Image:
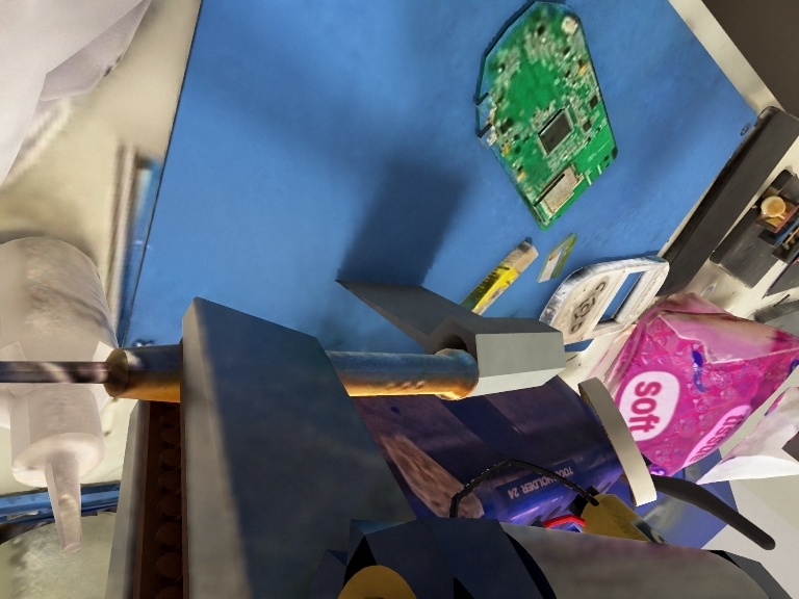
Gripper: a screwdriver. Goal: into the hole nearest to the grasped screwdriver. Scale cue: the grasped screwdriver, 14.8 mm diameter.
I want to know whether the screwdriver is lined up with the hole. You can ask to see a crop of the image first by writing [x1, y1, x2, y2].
[240, 230, 520, 510]
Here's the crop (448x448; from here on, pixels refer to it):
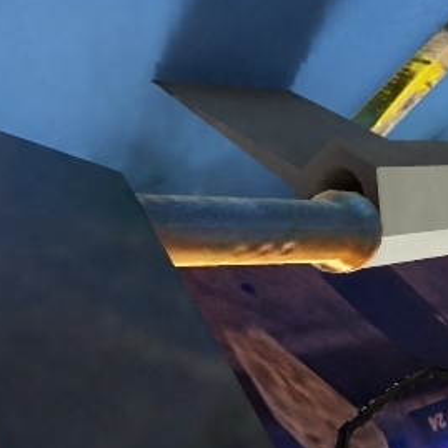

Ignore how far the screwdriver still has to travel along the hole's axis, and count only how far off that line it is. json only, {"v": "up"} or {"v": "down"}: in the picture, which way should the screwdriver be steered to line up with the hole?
{"v": "up"}

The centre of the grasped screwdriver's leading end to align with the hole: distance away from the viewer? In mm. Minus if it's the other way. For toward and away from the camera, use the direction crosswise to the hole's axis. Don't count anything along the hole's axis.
5.0

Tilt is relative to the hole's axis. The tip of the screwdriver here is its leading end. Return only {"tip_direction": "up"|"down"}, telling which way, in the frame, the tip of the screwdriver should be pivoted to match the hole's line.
{"tip_direction": "up"}

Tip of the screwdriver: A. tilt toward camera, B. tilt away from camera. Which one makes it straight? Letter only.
A

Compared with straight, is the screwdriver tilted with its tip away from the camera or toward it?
It's tilted with its tip away from the camera.

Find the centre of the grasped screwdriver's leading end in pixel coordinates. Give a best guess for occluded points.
[349, 231]

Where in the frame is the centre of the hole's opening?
[335, 204]

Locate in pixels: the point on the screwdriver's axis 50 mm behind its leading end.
[179, 230]

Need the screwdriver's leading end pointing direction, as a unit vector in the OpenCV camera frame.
[0.57, 0.13, 0.81]

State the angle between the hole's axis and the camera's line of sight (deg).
42°

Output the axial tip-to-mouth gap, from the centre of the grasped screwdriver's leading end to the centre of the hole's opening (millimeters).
2.3 mm

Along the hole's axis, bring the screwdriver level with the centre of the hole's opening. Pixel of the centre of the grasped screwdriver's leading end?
[357, 230]
